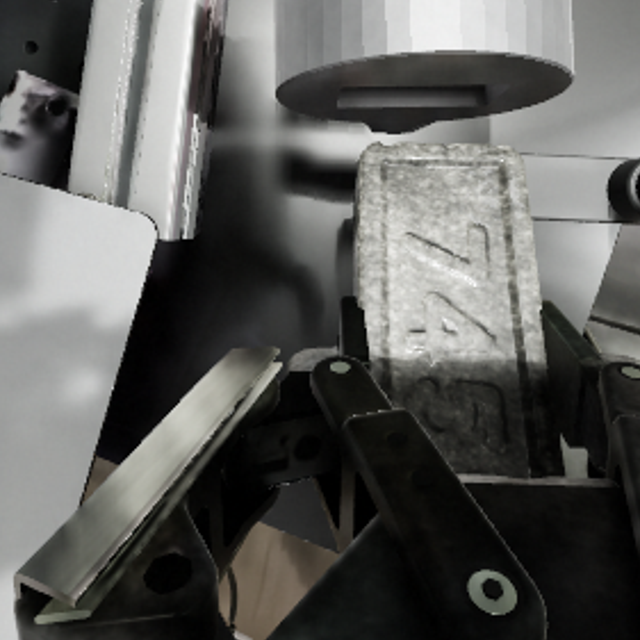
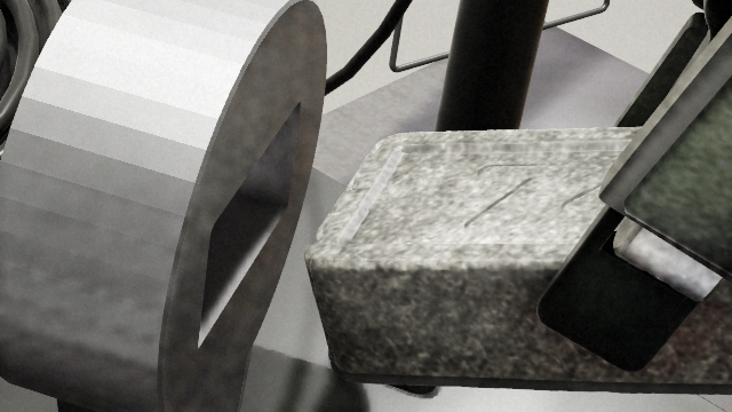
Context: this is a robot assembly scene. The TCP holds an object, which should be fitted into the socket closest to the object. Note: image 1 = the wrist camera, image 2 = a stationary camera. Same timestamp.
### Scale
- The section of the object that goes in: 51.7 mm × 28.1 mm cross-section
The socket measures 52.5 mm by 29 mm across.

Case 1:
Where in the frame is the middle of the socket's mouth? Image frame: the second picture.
x=252, y=218
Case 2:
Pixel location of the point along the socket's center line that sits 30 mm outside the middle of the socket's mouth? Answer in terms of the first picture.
x=421, y=189
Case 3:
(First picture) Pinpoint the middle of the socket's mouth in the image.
x=418, y=97
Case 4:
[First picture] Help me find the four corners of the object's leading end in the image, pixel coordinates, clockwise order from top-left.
x=367, y=137, x=510, y=139, x=489, y=179, x=363, y=177
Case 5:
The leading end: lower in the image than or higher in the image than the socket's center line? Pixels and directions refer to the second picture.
lower
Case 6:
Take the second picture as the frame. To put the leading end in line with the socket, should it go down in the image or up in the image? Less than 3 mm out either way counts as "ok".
ok
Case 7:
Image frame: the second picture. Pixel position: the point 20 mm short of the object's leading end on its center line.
x=440, y=252
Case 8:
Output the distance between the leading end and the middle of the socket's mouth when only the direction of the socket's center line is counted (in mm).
19.7
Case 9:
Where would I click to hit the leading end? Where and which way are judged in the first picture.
x=432, y=159
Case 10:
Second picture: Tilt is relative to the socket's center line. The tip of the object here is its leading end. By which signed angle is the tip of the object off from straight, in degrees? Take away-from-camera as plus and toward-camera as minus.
+15°
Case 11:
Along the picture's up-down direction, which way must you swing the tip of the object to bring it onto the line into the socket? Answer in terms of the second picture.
Upward
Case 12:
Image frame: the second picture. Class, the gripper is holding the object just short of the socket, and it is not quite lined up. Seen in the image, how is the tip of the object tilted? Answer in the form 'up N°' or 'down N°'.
down 15°
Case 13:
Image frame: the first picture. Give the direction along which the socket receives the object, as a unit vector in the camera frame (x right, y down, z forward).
[-0.02, -1.00, 0.07]
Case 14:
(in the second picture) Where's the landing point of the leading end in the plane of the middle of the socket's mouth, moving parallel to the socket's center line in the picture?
x=258, y=225
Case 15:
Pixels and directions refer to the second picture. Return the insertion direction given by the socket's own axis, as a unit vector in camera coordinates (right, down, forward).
[-0.95, -0.28, 0.16]
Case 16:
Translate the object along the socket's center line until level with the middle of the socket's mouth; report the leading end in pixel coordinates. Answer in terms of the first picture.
x=430, y=100
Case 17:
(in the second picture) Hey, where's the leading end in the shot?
x=348, y=252
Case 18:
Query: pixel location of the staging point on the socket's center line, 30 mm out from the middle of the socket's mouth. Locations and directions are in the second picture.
x=393, y=260
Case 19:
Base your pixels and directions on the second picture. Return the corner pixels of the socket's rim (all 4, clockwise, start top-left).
x=302, y=96, x=287, y=207, x=197, y=349, x=209, y=231
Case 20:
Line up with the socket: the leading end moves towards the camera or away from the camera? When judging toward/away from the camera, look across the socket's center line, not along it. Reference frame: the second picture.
towards
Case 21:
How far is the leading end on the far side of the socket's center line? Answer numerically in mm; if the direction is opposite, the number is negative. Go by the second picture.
+7.0
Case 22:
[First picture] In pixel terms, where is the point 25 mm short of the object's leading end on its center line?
x=436, y=230
